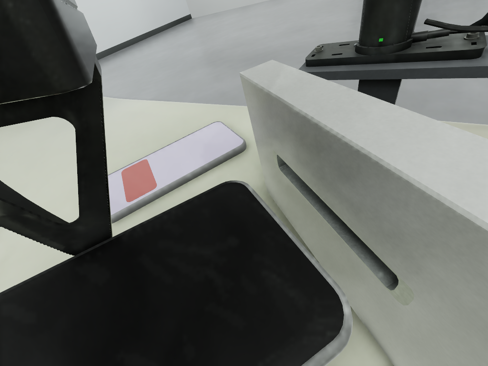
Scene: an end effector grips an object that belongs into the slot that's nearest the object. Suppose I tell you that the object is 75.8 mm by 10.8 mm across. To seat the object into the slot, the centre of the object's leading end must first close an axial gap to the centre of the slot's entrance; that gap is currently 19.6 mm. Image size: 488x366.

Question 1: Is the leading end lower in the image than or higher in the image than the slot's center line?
lower
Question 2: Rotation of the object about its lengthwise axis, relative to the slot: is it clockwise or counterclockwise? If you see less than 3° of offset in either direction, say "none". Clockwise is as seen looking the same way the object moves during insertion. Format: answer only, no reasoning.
none
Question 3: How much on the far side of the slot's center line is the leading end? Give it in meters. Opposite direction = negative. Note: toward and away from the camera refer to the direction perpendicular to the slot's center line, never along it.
-0.007
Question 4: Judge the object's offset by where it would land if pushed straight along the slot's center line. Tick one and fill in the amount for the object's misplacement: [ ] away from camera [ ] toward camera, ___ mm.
Toward camera, 7 mm
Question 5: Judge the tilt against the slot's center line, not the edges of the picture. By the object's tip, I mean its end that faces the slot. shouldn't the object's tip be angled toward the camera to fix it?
yes
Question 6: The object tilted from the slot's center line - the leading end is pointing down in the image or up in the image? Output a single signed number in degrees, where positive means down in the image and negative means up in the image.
-4
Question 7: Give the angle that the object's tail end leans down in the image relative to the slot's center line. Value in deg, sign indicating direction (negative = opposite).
+4
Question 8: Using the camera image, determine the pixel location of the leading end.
x=286, y=229
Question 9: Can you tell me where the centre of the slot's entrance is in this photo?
x=319, y=205
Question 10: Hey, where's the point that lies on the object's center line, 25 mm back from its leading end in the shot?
x=230, y=263
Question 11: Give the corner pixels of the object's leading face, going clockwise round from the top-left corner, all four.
x=245, y=178, x=355, y=299, x=349, y=311, x=249, y=192
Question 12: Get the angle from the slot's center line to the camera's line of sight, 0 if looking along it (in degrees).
68
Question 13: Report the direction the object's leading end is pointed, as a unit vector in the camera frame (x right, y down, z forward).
[0.87, -0.44, 0.24]
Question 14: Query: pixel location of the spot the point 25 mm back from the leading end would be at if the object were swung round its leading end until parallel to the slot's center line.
x=228, y=259
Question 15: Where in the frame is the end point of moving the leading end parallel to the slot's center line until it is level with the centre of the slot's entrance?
x=328, y=208
